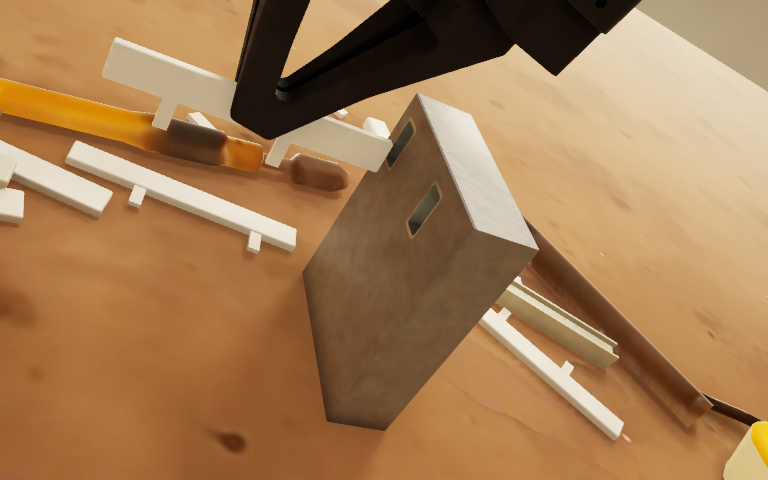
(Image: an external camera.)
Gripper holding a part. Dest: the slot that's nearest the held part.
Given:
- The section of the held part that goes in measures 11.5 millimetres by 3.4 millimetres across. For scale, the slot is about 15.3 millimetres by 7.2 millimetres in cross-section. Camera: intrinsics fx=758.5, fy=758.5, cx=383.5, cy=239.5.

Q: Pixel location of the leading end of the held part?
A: [384, 156]
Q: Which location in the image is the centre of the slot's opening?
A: [399, 144]
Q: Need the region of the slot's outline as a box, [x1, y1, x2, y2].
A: [385, 119, 414, 169]
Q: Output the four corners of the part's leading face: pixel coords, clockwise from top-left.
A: [392, 139], [394, 145], [376, 174], [374, 168]
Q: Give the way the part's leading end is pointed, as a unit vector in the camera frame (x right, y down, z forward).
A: [0.86, 0.26, 0.44]
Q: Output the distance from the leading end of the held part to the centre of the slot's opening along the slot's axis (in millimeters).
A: 3.4
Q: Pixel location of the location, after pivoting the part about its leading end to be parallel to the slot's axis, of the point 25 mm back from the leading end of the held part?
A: [314, 131]
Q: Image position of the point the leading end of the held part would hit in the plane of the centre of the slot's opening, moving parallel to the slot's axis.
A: [393, 160]
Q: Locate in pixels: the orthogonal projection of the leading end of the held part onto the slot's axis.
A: [390, 141]
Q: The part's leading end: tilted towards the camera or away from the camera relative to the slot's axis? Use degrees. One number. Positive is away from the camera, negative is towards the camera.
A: -1
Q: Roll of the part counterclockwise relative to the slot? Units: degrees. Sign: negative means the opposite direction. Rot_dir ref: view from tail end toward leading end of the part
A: 2
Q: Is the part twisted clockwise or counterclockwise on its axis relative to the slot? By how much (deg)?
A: 2° counterclockwise
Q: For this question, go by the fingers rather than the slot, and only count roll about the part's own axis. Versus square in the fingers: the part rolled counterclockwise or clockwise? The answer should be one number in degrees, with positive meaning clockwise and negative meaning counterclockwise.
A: -2
